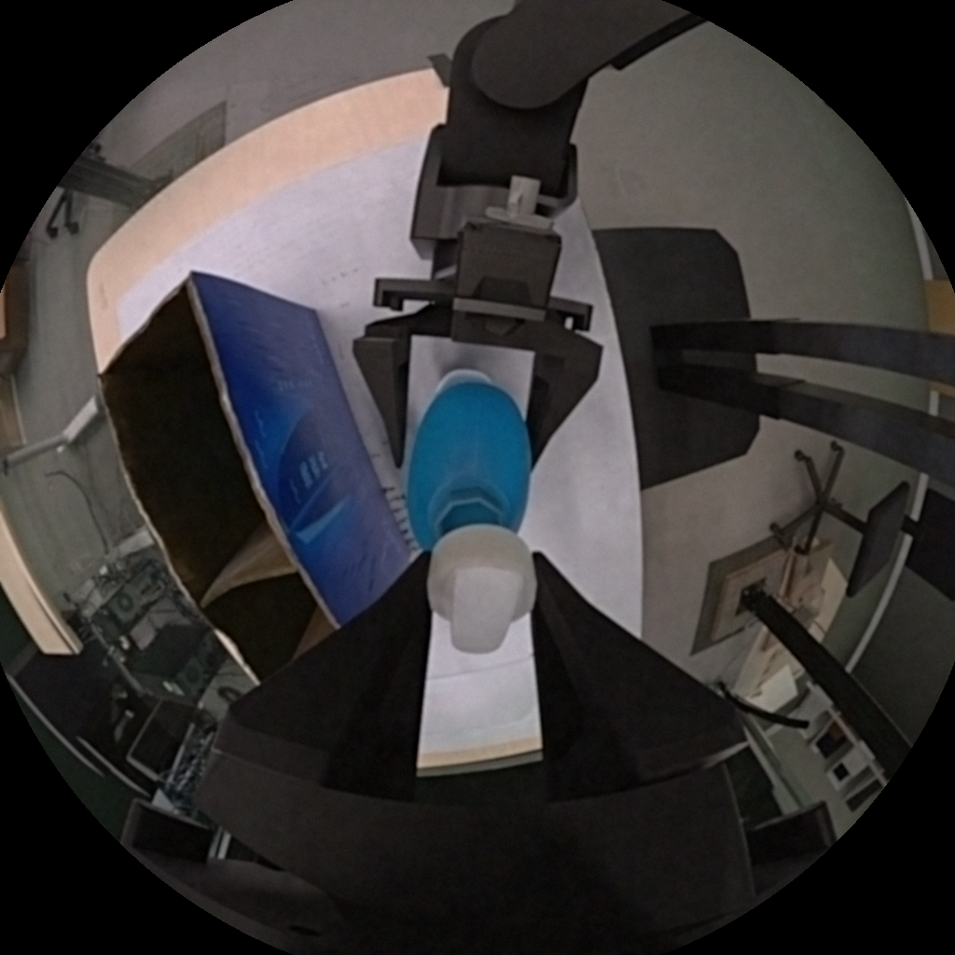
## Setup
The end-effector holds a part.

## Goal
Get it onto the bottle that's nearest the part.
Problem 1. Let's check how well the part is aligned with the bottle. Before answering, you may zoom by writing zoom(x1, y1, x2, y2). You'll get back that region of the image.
zoom(410, 450, 600, 640)
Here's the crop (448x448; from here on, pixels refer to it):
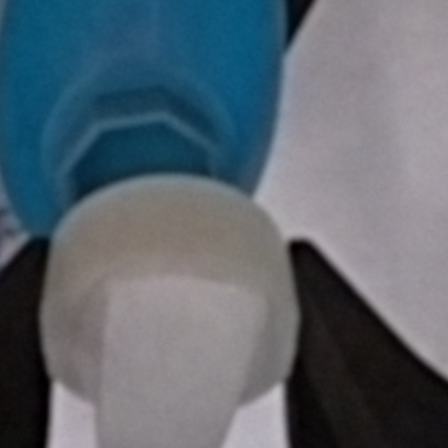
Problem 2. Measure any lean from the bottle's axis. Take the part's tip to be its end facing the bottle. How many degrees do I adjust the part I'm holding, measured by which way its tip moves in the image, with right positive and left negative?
-5°
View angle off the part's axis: 45°
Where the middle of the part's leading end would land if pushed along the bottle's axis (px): [160, 207]
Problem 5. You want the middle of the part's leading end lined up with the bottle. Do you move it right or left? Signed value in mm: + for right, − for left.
-2.3
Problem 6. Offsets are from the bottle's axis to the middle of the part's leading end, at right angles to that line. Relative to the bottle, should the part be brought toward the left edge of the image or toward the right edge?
It should be brought toward the left edge.
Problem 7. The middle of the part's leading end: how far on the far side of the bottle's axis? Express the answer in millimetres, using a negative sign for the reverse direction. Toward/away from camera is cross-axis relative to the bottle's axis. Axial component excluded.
2.9
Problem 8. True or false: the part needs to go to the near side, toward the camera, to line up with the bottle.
True
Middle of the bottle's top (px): [143, 192]
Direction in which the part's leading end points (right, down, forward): [0.01, -0.52, 0.86]
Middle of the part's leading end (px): [168, 267]
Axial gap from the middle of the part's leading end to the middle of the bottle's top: 16.5 mm
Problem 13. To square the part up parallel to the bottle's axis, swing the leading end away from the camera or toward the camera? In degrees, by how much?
Away, 12°
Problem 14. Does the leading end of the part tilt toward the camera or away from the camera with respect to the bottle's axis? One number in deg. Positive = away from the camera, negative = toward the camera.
-12
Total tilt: 13°
